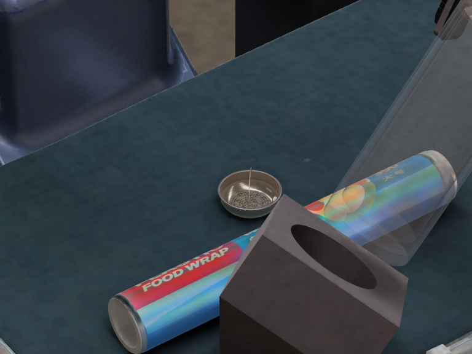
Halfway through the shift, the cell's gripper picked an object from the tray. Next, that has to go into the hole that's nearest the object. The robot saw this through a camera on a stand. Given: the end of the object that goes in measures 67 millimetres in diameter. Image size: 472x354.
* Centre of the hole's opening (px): (334, 256)
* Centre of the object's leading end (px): (365, 235)
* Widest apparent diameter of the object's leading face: 99 px
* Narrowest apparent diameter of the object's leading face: 33 px
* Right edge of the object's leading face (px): (406, 263)
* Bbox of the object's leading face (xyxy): [323, 205, 407, 266]
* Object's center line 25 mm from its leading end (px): (385, 205)
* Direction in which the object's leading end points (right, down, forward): [-0.50, 0.79, 0.34]
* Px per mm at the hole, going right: 1.5
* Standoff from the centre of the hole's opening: 25.9 mm
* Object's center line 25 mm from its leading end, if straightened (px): (386, 205)
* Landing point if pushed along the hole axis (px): (343, 266)
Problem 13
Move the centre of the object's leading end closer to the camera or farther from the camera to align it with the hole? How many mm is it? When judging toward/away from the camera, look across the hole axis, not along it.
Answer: Can't tell exactly from this view: probably between 0.0 mm and 11.0 mm farther. I'd look again from closer, or from another side.
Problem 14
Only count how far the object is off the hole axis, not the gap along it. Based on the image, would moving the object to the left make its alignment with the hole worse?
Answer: No
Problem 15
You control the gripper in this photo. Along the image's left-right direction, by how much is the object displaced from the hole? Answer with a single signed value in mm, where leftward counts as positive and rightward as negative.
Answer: -8.9 mm
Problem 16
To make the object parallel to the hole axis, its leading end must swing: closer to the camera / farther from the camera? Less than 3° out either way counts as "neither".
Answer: Closer
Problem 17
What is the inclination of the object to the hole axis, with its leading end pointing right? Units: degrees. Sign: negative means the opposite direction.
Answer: 1
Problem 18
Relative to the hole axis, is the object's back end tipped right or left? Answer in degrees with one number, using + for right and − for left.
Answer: -1
